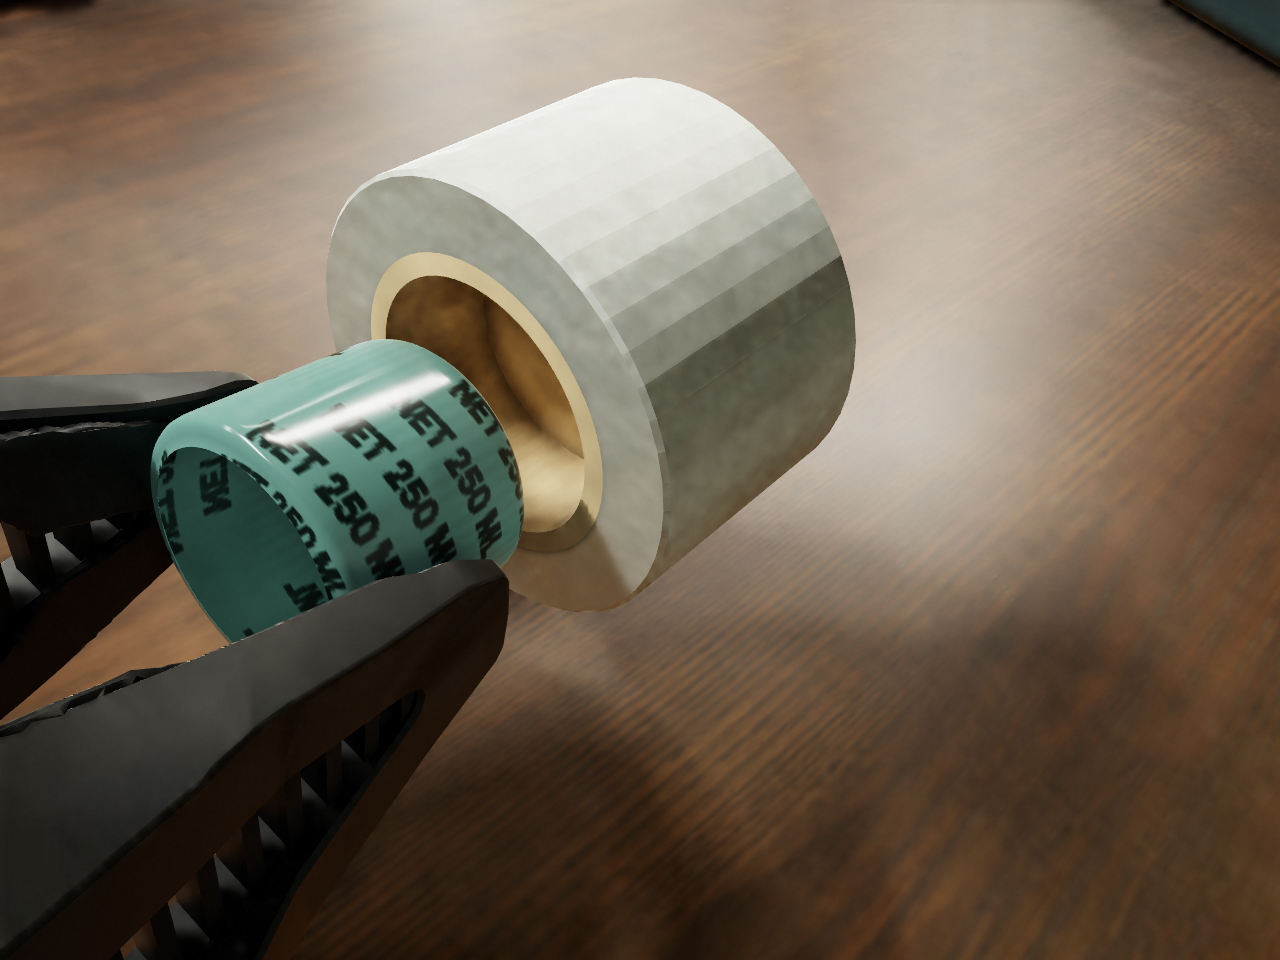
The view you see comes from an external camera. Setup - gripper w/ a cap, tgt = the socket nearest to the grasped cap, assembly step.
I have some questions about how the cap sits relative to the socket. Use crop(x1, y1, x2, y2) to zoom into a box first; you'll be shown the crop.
crop(100, 90, 740, 730)
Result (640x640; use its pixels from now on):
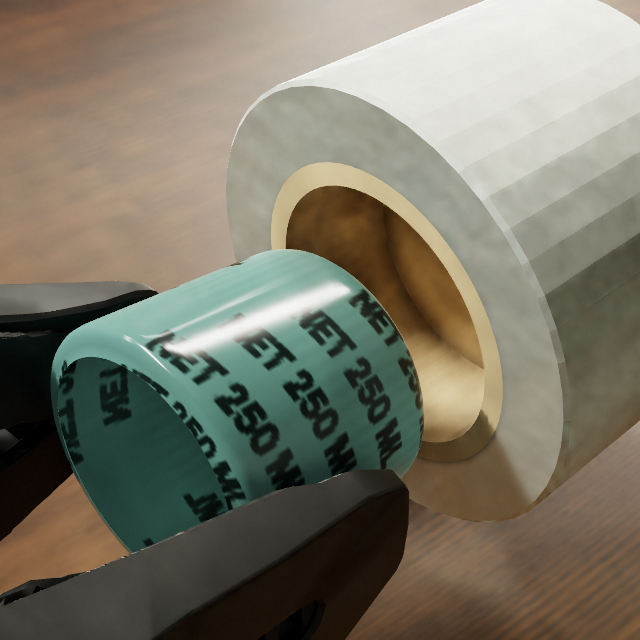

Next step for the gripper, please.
Swing the cap's rear end 7° away from the camera, pivoting on its leading end. Shift the cap 1.9 mm up in the image and 4.0 mm toward the camera. Then push it straight in.
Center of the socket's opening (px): (379, 319)
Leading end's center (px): (334, 365)
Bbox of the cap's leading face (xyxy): [245, 245, 431, 477]
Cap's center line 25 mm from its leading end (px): (168, 462)
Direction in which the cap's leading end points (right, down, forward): [0.58, -0.43, 0.69]
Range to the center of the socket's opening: 14.2 cm

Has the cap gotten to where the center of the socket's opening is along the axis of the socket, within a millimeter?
No
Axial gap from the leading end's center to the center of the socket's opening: 6.5 mm
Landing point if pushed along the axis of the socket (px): (373, 341)
